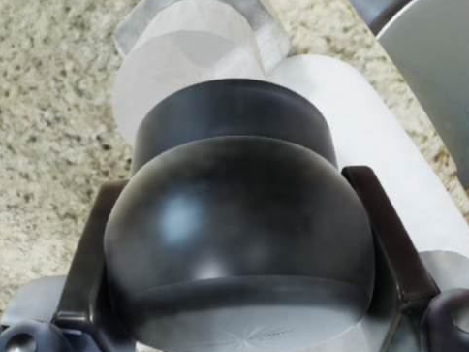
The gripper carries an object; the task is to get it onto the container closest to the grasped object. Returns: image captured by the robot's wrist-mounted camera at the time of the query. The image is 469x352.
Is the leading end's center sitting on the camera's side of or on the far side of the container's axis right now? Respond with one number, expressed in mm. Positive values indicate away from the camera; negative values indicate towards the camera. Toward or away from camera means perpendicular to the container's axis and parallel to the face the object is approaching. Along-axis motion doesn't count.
6.2

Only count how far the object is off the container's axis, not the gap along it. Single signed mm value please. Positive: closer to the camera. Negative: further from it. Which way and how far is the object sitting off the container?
-6.2

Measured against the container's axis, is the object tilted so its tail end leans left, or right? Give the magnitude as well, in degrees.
1.1° right

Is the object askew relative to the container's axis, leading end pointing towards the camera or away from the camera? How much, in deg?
14.4° towards

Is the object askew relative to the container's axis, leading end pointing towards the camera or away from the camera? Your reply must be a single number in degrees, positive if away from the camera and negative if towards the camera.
-14.4
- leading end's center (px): (233, 156)
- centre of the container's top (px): (189, 108)
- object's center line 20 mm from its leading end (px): (236, 229)
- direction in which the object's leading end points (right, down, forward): [-0.09, -0.76, 0.64]
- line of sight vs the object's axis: 49.2°
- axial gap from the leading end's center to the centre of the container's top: 12.4 mm
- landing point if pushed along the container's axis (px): (231, 130)
